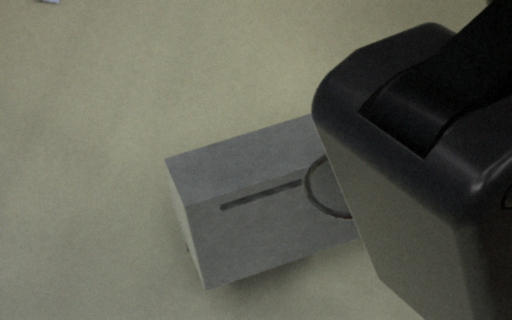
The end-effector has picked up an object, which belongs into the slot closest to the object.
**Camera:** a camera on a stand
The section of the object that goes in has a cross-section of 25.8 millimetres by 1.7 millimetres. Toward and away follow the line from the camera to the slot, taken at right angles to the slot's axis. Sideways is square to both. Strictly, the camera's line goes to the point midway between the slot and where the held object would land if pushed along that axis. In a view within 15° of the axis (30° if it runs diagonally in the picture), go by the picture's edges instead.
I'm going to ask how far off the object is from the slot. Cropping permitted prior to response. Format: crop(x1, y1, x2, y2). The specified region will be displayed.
crop(210, 40, 490, 320)
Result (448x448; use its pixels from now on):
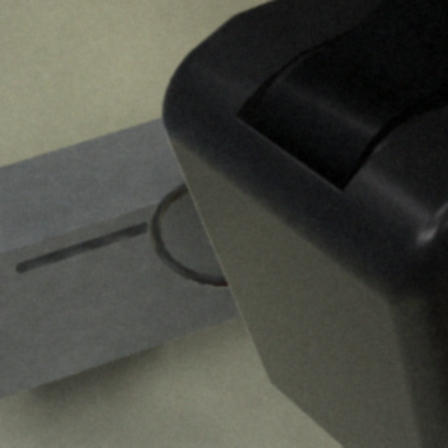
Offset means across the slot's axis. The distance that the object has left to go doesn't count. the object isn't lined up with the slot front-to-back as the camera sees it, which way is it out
forward, toward the camera
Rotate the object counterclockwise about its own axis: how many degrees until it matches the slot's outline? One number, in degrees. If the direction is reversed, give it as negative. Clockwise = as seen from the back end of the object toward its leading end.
-1
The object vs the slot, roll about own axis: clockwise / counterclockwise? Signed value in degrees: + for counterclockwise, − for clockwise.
1
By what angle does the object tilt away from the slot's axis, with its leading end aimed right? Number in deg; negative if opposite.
-18
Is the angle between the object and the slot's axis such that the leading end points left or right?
Left
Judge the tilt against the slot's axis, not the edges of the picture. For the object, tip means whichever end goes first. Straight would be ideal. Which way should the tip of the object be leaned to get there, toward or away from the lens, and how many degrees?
Away from the lens, 18°
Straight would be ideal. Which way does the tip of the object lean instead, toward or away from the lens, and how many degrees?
Toward the lens, 18°
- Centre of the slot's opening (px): x=83, y=247
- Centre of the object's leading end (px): x=170, y=192
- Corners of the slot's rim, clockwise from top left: x=14, y=264, x=148, y=220, x=150, y=231, x=16, y=274
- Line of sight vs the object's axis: 61°
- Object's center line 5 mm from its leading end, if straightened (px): x=181, y=207
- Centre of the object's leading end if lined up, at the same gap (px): x=88, y=255
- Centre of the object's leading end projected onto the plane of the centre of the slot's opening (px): x=165, y=184
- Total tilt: 25°
